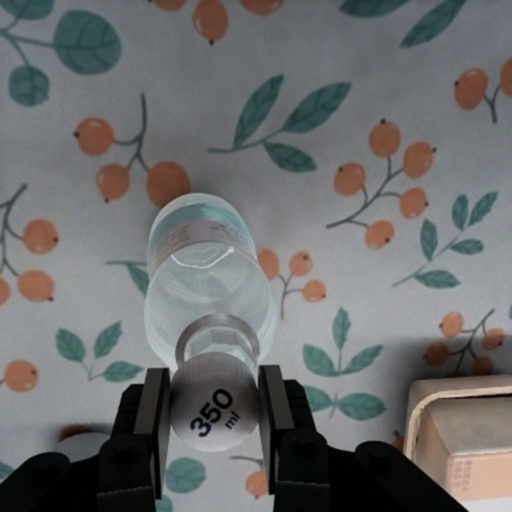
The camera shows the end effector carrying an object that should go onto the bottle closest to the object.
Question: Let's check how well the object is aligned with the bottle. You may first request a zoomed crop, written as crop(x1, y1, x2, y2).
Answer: crop(130, 310, 290, 470)
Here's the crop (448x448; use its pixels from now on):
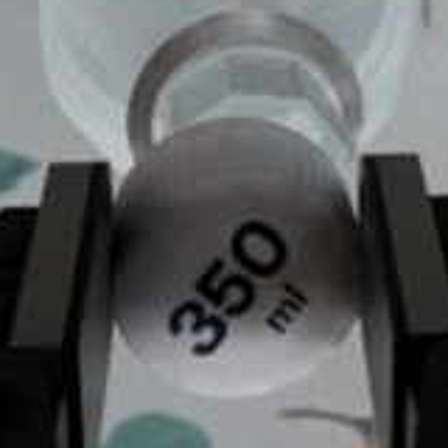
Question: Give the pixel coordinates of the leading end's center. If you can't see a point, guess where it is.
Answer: [231, 226]
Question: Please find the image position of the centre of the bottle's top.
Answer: [255, 175]
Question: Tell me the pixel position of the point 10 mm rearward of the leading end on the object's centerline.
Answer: [237, 269]
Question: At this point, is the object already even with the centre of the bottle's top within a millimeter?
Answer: no
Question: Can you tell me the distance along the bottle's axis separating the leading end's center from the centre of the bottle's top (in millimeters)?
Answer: 10.2 mm
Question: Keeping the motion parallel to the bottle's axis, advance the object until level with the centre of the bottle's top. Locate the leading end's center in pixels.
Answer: [226, 182]
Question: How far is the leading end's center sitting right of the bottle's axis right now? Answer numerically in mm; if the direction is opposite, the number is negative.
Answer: -3.8
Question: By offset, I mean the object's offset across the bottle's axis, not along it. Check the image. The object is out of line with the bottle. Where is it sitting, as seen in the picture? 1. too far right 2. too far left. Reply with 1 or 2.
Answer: 2
